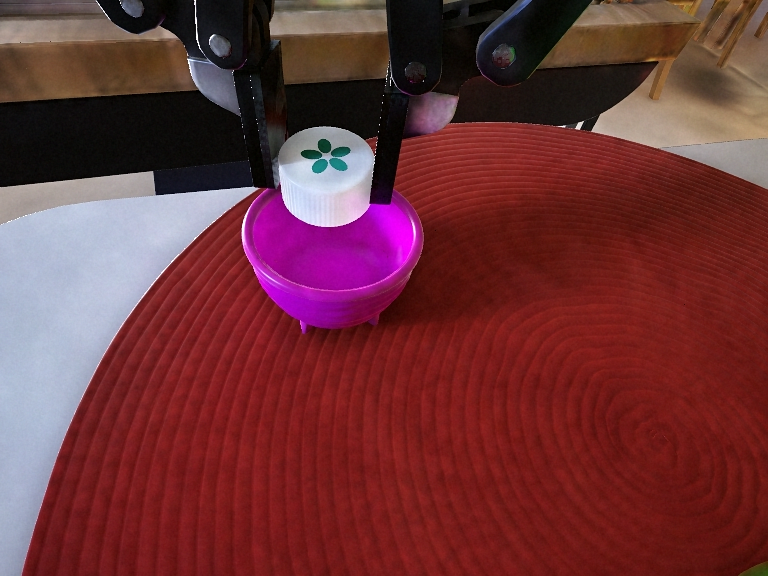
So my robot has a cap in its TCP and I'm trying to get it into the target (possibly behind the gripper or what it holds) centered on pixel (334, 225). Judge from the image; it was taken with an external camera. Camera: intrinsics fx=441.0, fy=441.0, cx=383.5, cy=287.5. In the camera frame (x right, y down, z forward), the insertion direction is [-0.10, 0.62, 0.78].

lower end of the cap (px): (327, 194)
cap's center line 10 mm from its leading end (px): (327, 171)
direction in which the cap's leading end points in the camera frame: [-0.09, 0.53, 0.84]
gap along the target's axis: 4.9 mm
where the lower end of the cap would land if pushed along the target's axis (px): (327, 205)

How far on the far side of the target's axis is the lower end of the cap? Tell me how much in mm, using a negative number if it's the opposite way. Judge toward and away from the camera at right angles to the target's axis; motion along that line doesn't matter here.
+9.6

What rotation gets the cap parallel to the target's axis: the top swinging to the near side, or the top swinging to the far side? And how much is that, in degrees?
6° to the far side

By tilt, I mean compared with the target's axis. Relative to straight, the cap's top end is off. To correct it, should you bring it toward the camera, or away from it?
away
